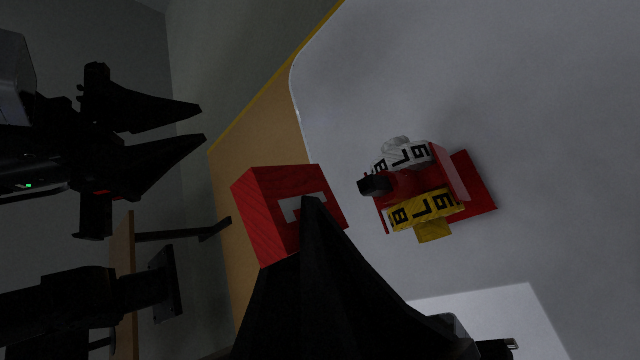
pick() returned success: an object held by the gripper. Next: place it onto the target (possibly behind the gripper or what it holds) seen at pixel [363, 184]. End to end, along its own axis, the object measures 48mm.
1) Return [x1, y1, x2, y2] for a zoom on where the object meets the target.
[290, 120, 420, 250]
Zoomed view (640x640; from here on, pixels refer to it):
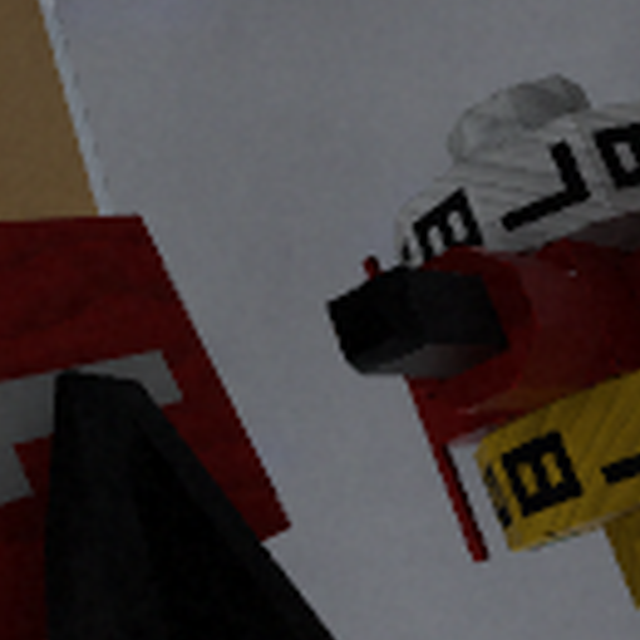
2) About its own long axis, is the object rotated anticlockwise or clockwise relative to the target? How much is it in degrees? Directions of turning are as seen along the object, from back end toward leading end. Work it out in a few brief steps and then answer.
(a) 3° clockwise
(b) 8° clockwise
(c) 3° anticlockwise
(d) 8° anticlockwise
Across its leading end, its midline runs from [87, 252] to [232, 557]
Matched to the target, that would run from [104, 242] to [213, 564]
So it's rolled about 8° anticlockwise
Final answer: d
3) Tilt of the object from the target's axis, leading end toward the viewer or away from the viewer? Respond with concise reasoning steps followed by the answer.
If it were straight, the object would be seen about 42° from end-on
It's seen about 37° from end-on
Its back end leans 42 - 37 = 5° toward the viewer, so its leading end points away from the viewer
Final answer: Away
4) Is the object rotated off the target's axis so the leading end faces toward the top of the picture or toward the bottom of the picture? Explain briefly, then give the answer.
Leading end at [157, 400]
20 mm back along its center line: [45, 429]
If it were straight, that would be at [30, 402]
The difference has a component of 25.8 px toward the bottom of the picture
At about 9.53 px/mm, that's 25.8 / 9.53 = 2.7 mm
Its back end leans asin(2.7 / 20) = 8° that way, so its leading end points toward the top of the picture
Final answer: Up
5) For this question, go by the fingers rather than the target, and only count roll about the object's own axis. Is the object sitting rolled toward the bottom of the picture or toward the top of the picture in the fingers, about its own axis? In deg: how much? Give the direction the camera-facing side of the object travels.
0°
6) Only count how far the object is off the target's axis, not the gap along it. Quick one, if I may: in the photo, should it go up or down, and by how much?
Up, 10.9 mm
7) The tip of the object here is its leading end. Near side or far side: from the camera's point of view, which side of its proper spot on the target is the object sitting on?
Far side
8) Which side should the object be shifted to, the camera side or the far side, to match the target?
The camera side, 4.7 mm.
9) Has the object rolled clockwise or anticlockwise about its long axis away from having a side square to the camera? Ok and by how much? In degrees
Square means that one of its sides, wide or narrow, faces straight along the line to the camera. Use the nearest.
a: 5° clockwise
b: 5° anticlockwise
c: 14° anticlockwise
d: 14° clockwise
c
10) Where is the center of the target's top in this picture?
[360, 318]
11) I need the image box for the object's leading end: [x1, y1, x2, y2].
[38, 212, 294, 585]
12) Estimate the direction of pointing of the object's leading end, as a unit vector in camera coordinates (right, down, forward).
[0.60, -0.08, 0.80]
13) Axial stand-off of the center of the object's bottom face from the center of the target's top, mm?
35.8 mm
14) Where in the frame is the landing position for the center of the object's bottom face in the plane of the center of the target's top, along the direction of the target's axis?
[330, 397]
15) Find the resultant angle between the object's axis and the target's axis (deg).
10
